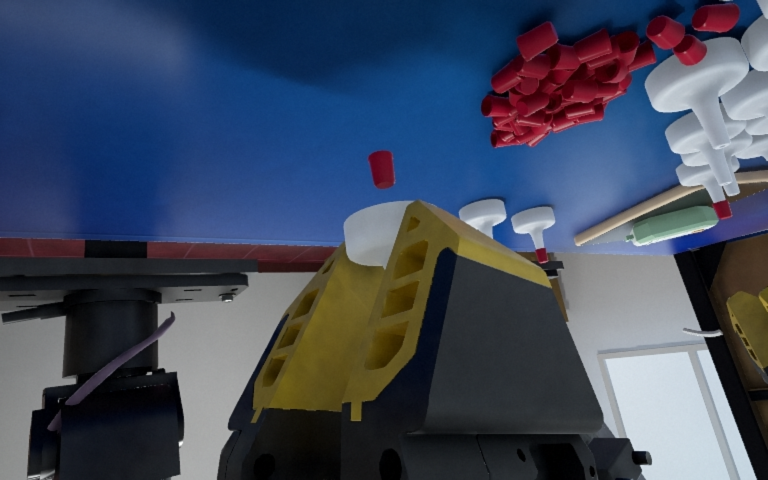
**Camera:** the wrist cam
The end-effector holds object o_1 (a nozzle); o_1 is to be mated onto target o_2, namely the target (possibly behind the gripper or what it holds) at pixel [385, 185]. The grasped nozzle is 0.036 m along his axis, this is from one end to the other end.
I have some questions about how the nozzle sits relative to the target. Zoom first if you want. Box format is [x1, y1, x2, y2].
[310, 120, 440, 250]
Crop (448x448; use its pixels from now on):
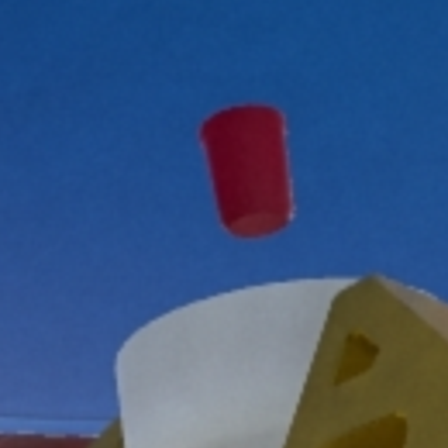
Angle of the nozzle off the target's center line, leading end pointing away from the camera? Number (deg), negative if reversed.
2
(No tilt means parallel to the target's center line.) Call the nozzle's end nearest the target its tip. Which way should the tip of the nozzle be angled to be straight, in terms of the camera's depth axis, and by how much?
Toward the camera, 2°
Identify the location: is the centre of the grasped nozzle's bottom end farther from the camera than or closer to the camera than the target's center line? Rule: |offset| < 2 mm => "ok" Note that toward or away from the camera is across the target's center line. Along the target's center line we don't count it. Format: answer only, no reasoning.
farther
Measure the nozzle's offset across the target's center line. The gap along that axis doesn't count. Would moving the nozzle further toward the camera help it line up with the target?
Yes
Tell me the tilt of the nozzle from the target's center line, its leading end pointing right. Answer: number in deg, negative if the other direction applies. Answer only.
1
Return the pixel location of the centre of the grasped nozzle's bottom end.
[283, 345]
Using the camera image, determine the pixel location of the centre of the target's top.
[258, 225]
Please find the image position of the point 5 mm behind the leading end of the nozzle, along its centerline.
[290, 395]
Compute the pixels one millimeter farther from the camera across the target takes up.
4.2
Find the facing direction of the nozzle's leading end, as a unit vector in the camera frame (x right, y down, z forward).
[-0.13, -0.95, 0.30]
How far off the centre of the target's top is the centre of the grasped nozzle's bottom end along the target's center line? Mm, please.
10.7 mm
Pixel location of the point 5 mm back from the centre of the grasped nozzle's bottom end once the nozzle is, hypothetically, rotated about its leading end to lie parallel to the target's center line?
[291, 395]
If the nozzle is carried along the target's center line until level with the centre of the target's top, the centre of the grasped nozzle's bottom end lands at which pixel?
[266, 242]
